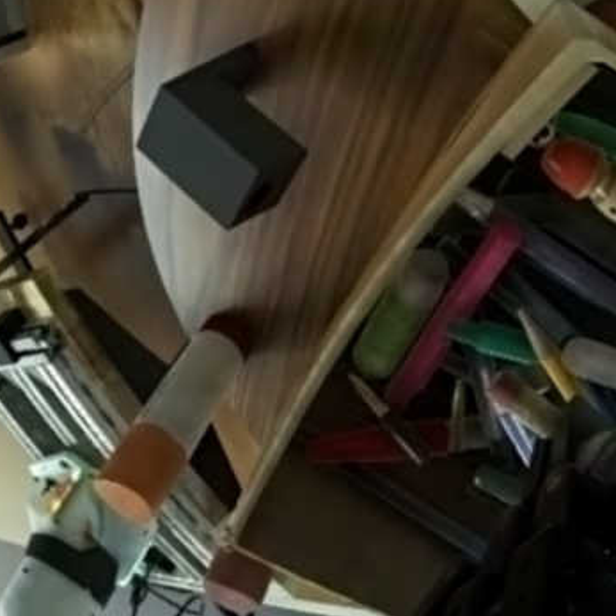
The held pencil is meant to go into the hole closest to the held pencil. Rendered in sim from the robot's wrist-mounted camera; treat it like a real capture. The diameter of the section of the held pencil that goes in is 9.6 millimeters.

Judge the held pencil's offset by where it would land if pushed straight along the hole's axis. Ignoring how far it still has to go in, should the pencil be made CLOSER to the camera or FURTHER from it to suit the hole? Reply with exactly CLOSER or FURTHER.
FURTHER
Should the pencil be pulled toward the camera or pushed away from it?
pushed
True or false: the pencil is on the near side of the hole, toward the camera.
True
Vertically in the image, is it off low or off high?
High
